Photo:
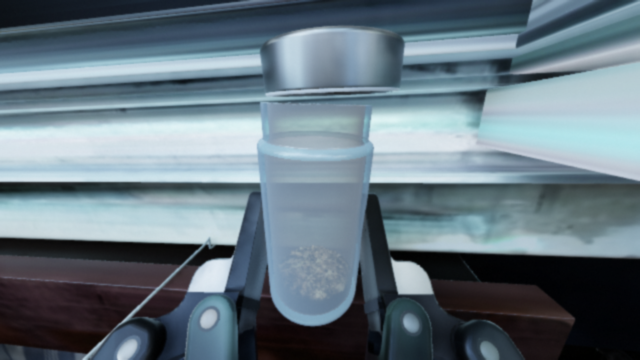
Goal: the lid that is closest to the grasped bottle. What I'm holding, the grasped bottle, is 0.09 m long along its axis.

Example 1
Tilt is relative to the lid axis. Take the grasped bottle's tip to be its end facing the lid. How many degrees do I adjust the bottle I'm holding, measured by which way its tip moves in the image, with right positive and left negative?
-3.5°
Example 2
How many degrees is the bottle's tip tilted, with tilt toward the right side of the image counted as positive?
3.5°
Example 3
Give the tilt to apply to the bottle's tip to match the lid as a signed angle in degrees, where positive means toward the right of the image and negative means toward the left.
-3.5°
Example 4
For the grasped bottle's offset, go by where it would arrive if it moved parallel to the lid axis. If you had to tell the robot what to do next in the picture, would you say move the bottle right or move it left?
I'd say move it right.
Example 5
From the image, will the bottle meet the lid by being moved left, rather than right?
No
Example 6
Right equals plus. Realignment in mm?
5 mm
